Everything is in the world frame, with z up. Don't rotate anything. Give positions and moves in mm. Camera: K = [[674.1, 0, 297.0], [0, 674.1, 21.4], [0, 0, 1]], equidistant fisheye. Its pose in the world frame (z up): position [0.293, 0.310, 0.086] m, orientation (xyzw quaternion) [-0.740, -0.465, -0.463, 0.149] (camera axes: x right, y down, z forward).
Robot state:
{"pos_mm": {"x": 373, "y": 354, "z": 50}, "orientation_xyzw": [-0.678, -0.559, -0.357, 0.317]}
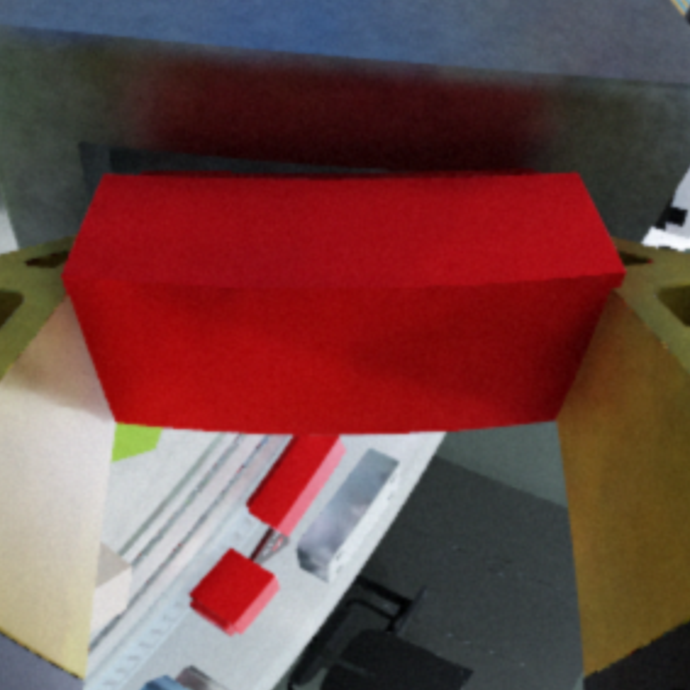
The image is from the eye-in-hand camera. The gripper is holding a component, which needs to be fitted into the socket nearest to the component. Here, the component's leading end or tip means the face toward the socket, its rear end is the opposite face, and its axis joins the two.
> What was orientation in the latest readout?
[-0.678, -0.559, -0.357, 0.317]
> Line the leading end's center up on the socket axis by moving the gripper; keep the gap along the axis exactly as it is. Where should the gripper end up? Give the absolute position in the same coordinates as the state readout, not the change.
{"x": 376, "y": 350, "z": 44}
